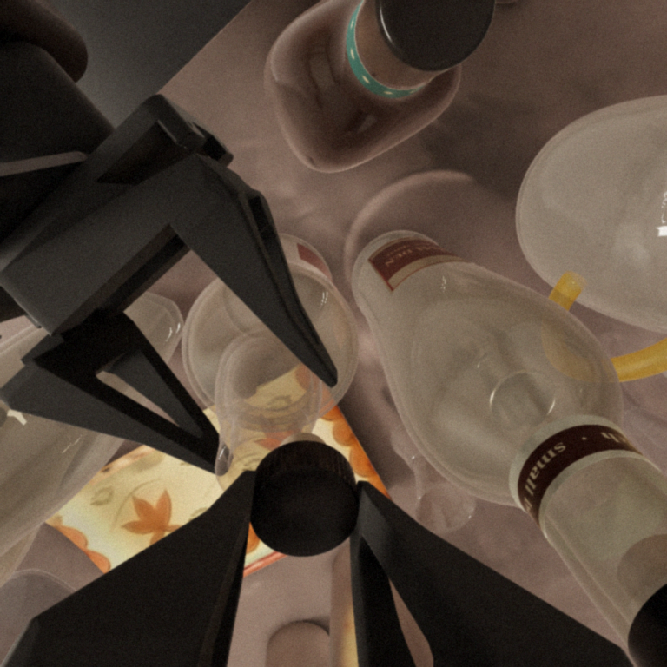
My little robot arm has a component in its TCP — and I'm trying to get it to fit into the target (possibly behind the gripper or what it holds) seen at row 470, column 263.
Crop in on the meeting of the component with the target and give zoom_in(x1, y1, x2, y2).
zoom_in(210, 270, 490, 550)
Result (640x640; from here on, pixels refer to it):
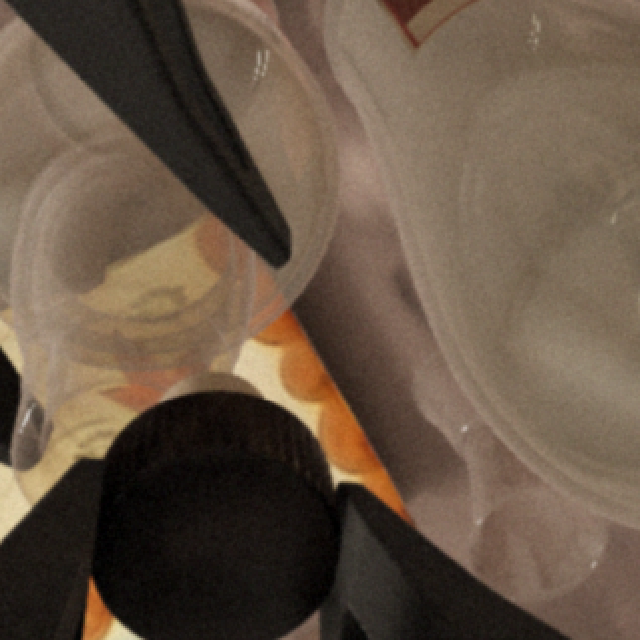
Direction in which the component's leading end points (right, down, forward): [-0.08, -0.34, 0.94]
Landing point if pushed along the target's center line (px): (211, 404)
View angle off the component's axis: 34 degrees
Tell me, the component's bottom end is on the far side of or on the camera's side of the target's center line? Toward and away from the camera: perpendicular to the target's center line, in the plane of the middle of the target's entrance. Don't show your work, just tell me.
Camera's side
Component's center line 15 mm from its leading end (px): (214, 489)
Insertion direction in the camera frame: [-0.09, -0.35, 0.93]
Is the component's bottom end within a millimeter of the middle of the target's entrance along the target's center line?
No
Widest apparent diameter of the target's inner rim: 170 px
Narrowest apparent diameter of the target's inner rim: 141 px
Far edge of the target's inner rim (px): (122, 528)
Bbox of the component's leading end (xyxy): [154, 367, 270, 466]
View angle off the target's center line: 36 degrees
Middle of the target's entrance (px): (122, 458)
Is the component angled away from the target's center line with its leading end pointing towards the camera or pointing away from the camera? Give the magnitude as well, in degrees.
0 degrees
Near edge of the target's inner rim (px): (122, 385)
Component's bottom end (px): (212, 417)
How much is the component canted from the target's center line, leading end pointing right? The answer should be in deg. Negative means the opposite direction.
+1
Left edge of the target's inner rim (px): (36, 460)
